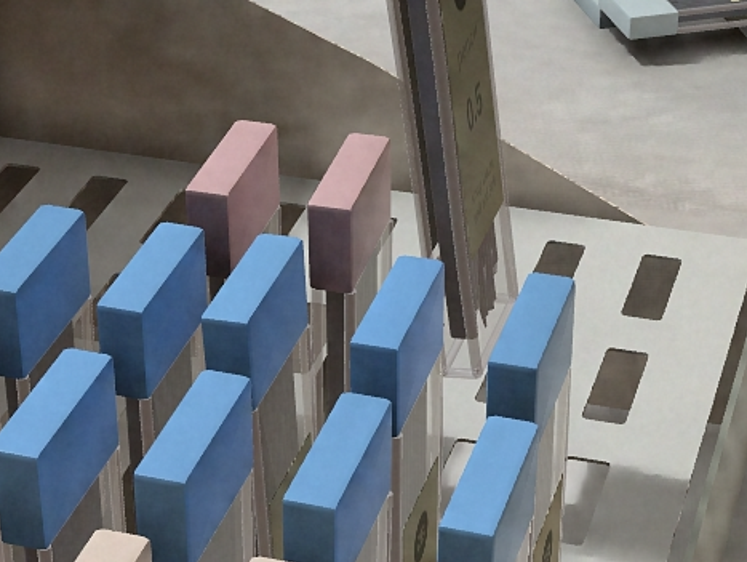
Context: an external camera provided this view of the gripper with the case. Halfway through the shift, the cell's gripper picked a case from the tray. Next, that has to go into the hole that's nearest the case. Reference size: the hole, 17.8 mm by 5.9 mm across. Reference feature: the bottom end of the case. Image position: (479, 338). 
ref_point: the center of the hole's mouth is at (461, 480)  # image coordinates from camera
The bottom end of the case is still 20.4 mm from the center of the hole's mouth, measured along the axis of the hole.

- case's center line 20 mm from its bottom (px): (460, 184)
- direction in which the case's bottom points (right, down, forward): [0.10, 0.82, 0.56]
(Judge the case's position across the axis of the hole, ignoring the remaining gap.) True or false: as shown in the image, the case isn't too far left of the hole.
True
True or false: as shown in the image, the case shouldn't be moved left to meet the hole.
False
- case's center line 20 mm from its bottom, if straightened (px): (483, 185)
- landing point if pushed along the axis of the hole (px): (475, 481)
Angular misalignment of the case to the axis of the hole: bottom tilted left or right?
right
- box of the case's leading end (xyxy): [435, 298, 521, 381]
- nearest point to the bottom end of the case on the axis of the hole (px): (464, 338)
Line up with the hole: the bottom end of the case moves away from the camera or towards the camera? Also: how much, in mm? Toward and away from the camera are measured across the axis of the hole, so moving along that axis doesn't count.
0.1 mm away
